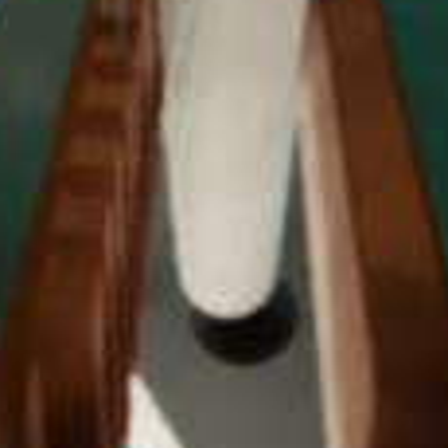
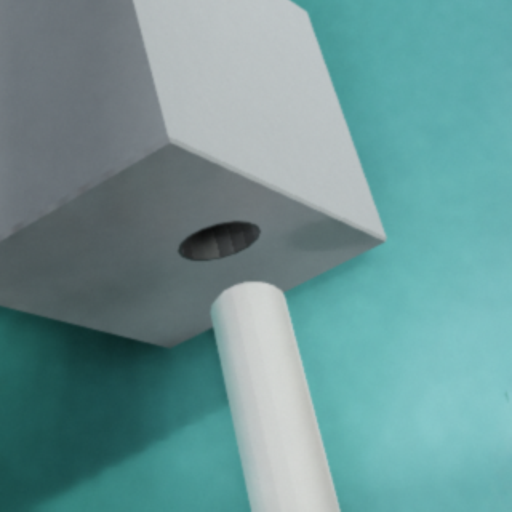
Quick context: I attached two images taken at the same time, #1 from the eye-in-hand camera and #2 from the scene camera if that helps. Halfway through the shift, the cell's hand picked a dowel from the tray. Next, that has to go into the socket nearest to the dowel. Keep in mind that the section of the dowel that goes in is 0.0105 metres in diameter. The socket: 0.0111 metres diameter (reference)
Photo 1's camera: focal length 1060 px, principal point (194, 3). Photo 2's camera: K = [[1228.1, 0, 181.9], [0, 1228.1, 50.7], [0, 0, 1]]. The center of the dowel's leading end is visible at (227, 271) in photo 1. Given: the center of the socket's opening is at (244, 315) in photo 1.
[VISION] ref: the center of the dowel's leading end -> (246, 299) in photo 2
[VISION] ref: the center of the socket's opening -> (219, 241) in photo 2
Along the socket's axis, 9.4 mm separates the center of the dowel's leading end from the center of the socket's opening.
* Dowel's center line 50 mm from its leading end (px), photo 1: (231, 29)
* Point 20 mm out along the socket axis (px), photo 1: (238, 218)
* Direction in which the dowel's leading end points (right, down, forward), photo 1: [0.02, 0.54, 0.84]
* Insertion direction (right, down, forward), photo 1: [0.07, 0.70, 0.71]
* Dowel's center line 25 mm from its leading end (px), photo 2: (285, 466)
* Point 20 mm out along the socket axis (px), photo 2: (255, 374)
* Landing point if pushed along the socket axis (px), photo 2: (229, 239)
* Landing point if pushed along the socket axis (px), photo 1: (231, 314)

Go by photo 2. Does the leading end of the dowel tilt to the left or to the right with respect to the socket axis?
Right

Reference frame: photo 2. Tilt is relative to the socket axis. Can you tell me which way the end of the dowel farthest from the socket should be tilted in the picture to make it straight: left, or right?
Right

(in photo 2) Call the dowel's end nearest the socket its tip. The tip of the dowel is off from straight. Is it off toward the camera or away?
away

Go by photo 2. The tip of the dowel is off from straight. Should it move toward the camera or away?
toward

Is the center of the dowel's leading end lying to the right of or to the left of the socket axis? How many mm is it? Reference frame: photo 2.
Right, 1.5 mm

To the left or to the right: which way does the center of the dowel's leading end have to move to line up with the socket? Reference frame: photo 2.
Left

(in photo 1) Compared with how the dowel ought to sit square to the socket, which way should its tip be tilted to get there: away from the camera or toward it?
Toward it

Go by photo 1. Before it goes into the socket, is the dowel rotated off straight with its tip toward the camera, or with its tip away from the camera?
It's rotated with its tip away from the camera.

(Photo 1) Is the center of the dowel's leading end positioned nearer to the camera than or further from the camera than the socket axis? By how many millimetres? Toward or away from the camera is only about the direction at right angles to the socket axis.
Further, 0.3 mm
